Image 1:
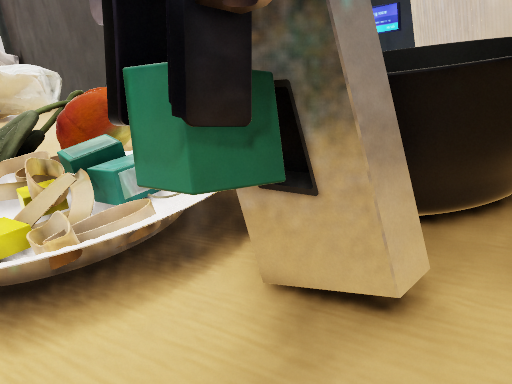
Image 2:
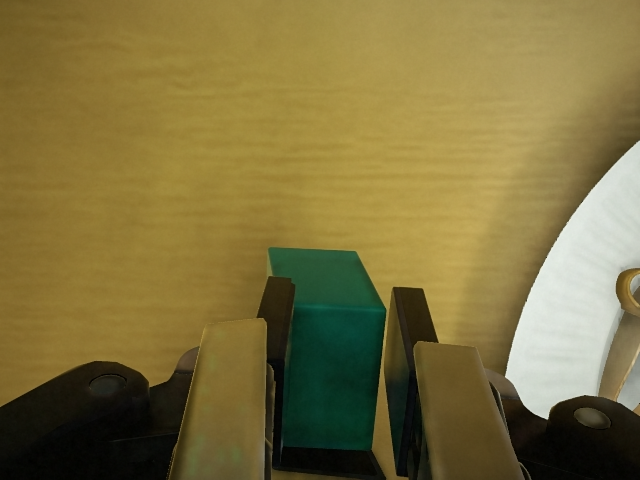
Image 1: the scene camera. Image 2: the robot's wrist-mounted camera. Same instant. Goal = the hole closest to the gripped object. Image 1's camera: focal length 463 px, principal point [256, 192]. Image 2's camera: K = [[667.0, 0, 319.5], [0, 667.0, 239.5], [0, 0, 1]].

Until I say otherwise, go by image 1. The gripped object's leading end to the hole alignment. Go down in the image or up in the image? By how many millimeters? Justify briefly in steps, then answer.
Leading end at [251, 126], hole at [272, 137]
Gap along the axis ≈ 10.7 mm
Pushed straight in, it lands at [274, 119]
Its miss has a component of 17.1 px up in the image
Scale that way ≈ 3.21 px/mm
Offset = 17.1 / 3.21 = 5.3 mm
So: 5.3 mm down

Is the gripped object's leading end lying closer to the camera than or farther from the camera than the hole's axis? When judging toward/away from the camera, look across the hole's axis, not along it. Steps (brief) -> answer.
Image 1: leading end at [251, 126], hole at [272, 137]
Image 2: leading end at [312, 407], hole at [317, 439]
Let g be the gap along the axis, d the offset away from image 1's camera, and s the offset downward in image 1
s ≈ -5.3 mm
In image 1 it looks 4.8 mm out along the axis: 0.69 g + 0.72 d + 0.02 s = 4.8
In image 2 it looks -1.9 mm across the axis (right is positive): 0.96 d - 0.27 s = -1.9
Solving: g = 10.7 mm, d = -3.5 mm
So: closer

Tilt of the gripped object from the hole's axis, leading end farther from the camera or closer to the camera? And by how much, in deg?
7° farther

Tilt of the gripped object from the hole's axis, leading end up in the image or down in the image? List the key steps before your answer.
Leading end at [251, 126]
30 mm back along its center line: [171, 124]
If it were straight, that would be at [169, 152]
The difference has a component of 25.9 px up in the image
At about 4.07 px/mm, that's 25.9 / 4.07 = 6.4 mm
Its rear end leans asin(6.4 / 30) = 12° that way, so its leading end points down in the image
So: down
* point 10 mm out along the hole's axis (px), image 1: [250, 145]
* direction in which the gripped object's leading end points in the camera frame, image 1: [0.65, -0.09, 0.76]
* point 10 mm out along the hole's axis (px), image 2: [321, 401]
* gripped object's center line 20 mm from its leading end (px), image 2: [315, 333]
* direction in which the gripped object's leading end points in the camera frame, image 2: [-0.03, 0.93, 0.36]
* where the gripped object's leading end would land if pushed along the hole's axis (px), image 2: [308, 449]

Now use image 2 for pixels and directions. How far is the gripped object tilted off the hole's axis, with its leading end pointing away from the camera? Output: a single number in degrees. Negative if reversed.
14

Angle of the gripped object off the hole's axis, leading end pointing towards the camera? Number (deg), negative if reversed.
-14
